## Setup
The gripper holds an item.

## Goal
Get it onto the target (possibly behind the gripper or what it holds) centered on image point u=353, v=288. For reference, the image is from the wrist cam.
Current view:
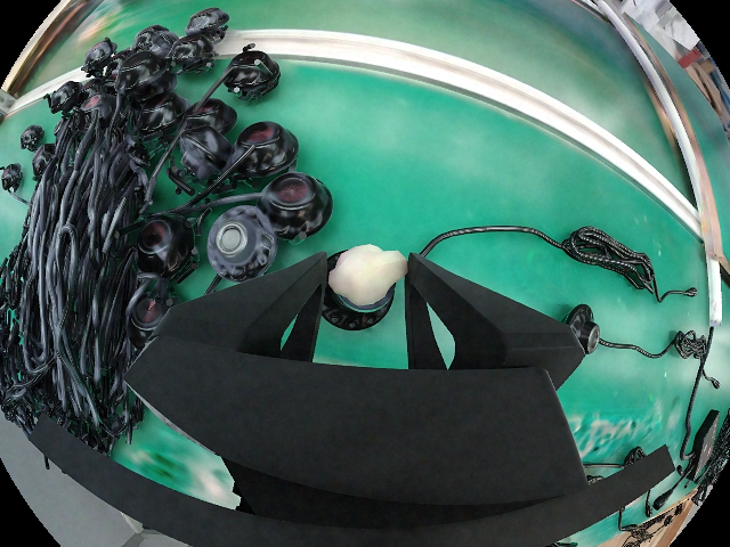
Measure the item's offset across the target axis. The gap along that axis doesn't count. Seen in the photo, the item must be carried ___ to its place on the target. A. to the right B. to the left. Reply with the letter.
B
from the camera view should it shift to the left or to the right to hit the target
to the left
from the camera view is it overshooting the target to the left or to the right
to the right
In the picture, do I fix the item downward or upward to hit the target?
Fix it downward in the picture.
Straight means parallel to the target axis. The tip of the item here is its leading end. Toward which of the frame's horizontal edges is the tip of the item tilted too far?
Toward the bottom edge
